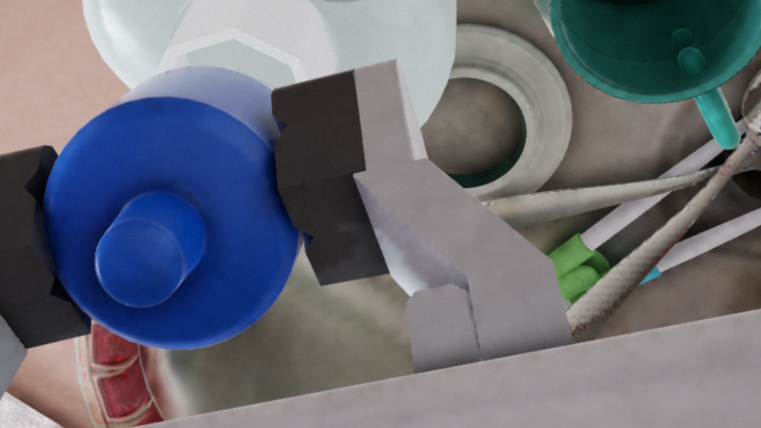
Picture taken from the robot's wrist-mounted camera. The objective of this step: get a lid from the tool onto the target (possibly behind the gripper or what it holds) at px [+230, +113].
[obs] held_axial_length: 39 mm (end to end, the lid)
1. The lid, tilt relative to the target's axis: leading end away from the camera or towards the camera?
away
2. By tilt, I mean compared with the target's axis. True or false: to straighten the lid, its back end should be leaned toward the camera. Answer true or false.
false
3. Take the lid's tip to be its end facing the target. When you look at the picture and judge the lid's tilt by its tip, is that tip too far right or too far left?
The tip is too far right.
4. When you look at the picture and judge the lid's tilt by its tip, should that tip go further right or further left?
The tip should go further left.
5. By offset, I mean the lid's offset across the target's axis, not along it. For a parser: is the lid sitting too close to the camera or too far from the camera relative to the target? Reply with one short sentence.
It is too far from the camera.
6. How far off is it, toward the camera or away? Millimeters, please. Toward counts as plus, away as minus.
-6.4 mm
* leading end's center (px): (205, 177)
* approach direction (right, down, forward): [0.18, -0.41, 0.89]
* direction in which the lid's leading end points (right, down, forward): [0.19, -0.19, 0.96]
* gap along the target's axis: 6.6 mm
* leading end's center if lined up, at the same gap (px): (222, 135)
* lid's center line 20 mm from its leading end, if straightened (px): (175, 256)
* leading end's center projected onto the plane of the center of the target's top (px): (214, 154)
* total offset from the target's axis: 6.5 mm
